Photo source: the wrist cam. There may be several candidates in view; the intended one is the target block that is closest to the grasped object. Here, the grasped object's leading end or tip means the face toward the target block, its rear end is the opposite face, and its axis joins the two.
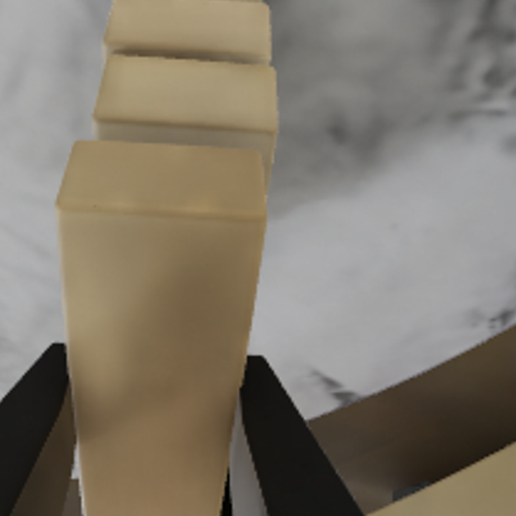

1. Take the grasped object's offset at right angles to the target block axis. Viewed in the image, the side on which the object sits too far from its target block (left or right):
Left
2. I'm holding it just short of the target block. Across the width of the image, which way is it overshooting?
To the left.
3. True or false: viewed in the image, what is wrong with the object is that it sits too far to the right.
False
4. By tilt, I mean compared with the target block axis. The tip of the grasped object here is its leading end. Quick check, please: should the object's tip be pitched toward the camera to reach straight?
Yes
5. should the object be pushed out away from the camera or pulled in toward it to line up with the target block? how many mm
pushed out away from the camera, 2.8 mm
